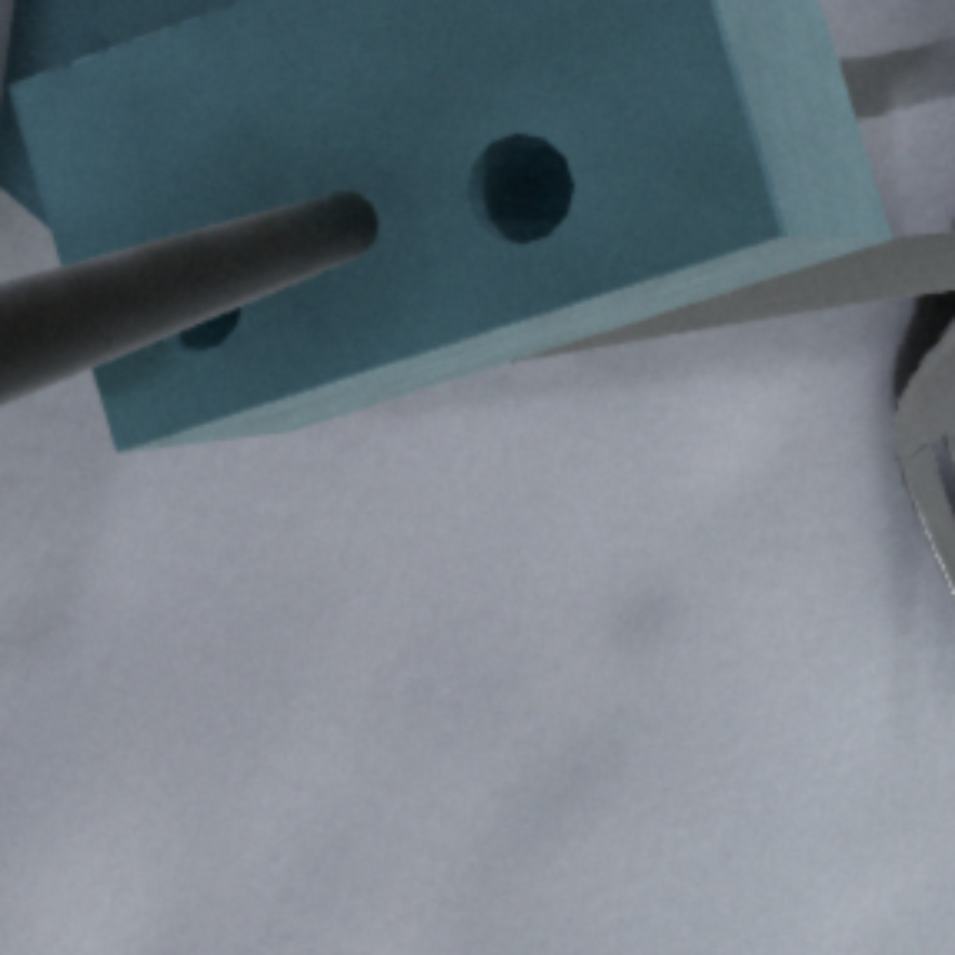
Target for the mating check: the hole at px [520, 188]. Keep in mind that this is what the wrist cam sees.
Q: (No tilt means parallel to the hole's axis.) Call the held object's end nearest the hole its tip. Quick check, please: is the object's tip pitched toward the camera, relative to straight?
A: No
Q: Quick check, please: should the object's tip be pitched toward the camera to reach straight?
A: Yes
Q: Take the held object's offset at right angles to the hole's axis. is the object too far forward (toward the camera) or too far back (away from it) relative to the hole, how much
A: too far back, 8.5 mm
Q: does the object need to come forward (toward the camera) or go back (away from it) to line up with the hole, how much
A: forward, 8.5 mm
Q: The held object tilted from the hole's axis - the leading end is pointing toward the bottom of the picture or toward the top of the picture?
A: up
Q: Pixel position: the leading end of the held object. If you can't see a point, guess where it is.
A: (348, 224)
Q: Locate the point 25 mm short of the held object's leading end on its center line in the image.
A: (243, 260)
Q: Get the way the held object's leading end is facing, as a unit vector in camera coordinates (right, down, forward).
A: [0.32, -0.18, 0.93]
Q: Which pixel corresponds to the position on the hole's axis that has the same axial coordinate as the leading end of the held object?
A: (476, 186)
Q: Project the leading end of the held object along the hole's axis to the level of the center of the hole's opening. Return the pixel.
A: (396, 225)
